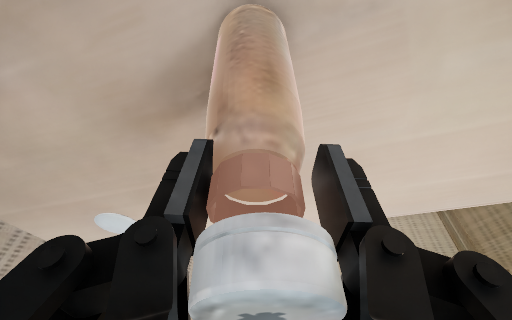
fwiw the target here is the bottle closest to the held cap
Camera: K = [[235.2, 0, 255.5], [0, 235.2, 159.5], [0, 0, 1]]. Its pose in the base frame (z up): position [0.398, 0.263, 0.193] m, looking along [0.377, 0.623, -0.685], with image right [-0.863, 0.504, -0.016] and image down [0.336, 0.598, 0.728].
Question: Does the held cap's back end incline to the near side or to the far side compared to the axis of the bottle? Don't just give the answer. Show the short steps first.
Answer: Leading end at (264, 251)
10 mm back along its center line: (264, 287)
If it were straight, that would be at (264, 288)
The difference has a component of 0.8 px to the near side
At about 1.07 px/mm, that's 0.8 / 1.07 = 0.7 mm
Its back end leans asin(0.7 / 10) = 4° that way, so its leading end points to the far side
So: near side
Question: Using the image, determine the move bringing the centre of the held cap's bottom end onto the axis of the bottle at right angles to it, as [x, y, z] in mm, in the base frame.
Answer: [4.3, 2.0, 0.0]
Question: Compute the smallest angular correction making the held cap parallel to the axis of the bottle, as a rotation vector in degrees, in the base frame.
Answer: [-3, 3, 0]
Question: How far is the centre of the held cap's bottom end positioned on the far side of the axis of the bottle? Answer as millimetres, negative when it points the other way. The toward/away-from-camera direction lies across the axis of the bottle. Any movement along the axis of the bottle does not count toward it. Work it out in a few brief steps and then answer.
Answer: Leading end at (264, 251), bottle at (255, 215)
Gap along the axis ≈ 14.6 mm
Pushed straight on, it lands at (263, 209)
Its miss has a component of 5.9 px to the near side
Scale that way ≈ 1.5 px/mm
Offset = 5.9 / 1.5 = 3.9 mm
So: -3.9
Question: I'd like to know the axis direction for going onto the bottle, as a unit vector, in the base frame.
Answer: [0.00, 0.00, -1.00]
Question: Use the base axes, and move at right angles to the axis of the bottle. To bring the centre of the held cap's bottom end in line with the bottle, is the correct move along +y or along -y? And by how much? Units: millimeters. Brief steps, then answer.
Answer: Move right ≈ -2.8 mm, along [-0.87, 0.50, 0.00]
Move to the far side ≈ 3.9 mm, along [0.50, 0.87, 0.00]
y: -2.8 × 0.5 + 3.9 × 0.87 = 2.0 mm
So: 2.0 mm +y
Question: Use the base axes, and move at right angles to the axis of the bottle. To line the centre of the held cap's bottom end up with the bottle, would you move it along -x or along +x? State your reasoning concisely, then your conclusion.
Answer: Move right ≈ -2.8 mm, along [-0.87, 0.50, 0.00]
Move to the far side ≈ 3.9 mm, along [0.50, 0.87, 0.00]
x: -2.8 × -0.87 + 3.9 × 0.5 = 4.4 mm
So: +x
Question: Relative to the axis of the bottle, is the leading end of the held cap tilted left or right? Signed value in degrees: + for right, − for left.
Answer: -1
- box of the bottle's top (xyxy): [206, 186, 304, 237]
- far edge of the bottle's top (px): (256, 237)
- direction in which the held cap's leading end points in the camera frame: [0.00, -0.67, 0.74]
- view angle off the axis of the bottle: 60°
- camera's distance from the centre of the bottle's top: 8.6 cm
